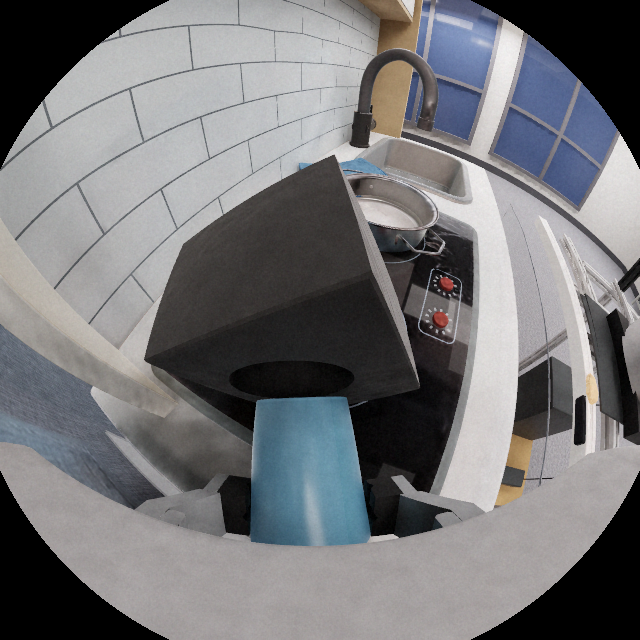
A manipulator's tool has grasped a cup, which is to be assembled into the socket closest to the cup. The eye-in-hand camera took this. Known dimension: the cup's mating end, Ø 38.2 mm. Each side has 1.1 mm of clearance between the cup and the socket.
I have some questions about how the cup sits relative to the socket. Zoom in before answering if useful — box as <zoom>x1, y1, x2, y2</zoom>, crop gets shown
<zoom>170, 300, 490, 620</zoom>
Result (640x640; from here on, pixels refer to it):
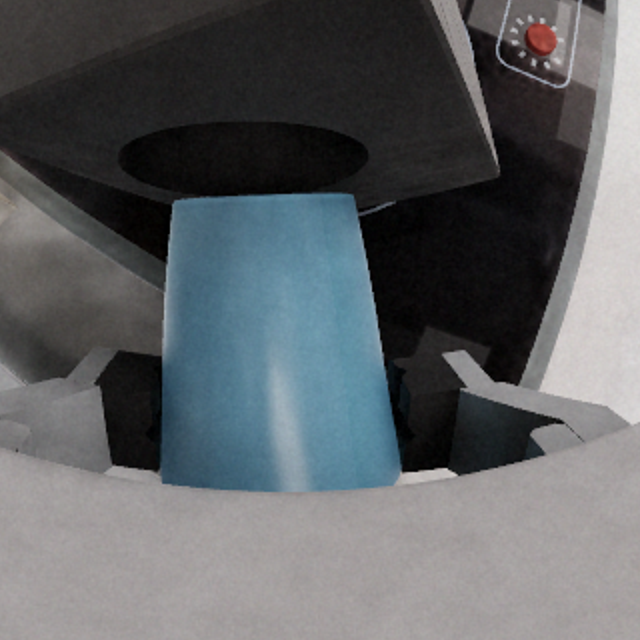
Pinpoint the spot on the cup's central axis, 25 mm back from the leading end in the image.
(271, 338)
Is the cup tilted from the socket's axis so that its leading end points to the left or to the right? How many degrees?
0 degrees
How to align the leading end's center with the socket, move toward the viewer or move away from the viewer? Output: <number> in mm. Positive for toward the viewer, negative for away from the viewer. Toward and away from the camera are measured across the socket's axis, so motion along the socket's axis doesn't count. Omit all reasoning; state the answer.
8.7
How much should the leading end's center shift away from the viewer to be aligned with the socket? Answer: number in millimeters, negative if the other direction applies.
-8.7
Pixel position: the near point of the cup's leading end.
(265, 194)
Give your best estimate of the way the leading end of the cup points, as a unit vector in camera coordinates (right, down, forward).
[-0.06, -0.93, 0.37]
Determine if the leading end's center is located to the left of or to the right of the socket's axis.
right
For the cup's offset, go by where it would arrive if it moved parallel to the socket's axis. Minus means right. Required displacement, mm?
3.2 mm
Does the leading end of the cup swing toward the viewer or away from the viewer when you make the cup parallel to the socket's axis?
away
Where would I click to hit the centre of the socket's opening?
(243, 168)
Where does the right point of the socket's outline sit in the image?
(366, 163)
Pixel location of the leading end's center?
(263, 200)
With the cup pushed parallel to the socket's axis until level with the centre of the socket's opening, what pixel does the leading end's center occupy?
(262, 182)
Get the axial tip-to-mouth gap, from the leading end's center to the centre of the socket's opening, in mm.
3.4 mm
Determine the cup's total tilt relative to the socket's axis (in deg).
10 degrees
